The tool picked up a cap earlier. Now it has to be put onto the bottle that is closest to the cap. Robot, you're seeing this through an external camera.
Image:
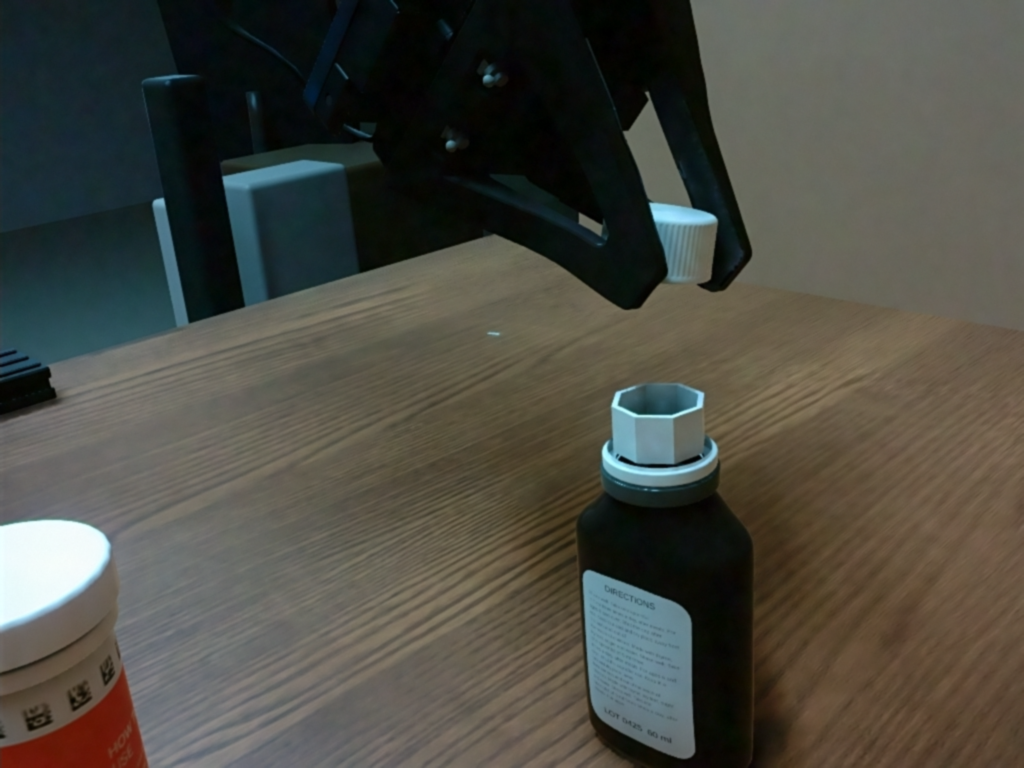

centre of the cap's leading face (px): (653, 271)
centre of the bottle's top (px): (658, 399)
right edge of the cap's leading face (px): (710, 278)
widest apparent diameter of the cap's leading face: 115 px
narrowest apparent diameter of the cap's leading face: 22 px
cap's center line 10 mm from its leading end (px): (658, 233)
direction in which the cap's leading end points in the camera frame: [-0.09, 0.95, 0.30]
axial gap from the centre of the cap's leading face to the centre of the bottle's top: 28.7 mm
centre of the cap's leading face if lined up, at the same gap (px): (654, 291)
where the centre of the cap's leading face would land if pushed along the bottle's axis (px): (656, 374)
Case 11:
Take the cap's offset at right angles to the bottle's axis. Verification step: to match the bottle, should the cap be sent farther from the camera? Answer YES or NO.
NO
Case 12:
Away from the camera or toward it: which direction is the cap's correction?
Toward the camera.
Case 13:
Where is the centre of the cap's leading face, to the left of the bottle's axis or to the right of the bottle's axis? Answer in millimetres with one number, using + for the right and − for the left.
-0.2
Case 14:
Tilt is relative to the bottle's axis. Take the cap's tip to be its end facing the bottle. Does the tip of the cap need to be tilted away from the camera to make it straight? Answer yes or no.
yes
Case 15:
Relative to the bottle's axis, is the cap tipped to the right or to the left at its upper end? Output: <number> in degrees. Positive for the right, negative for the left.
+9
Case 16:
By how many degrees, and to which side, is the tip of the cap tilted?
9° to the left
